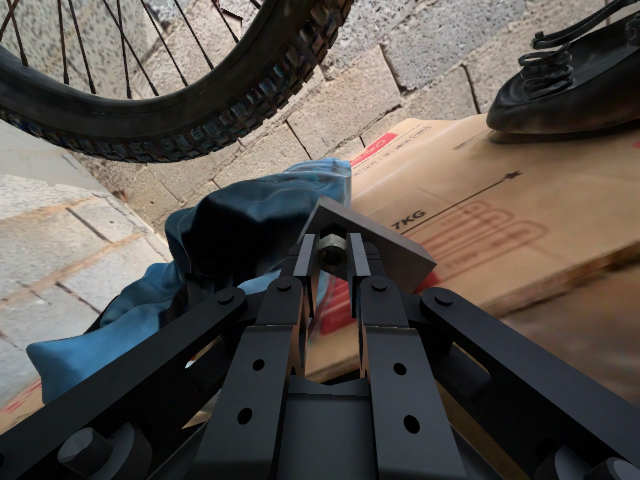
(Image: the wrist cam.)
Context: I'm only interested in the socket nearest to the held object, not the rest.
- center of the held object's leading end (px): x=332, y=246
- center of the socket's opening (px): x=333, y=238
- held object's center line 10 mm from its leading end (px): x=332, y=257
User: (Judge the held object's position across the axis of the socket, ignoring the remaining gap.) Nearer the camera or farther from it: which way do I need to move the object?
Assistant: Farther from it.
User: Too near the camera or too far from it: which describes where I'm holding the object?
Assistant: Too near the camera.
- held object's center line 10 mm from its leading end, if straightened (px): x=332, y=255
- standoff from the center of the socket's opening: 15.2 mm
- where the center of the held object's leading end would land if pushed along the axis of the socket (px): x=332, y=235
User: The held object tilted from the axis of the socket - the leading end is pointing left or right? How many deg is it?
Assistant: 1 degree right
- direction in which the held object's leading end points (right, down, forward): [0.05, -0.48, 0.87]
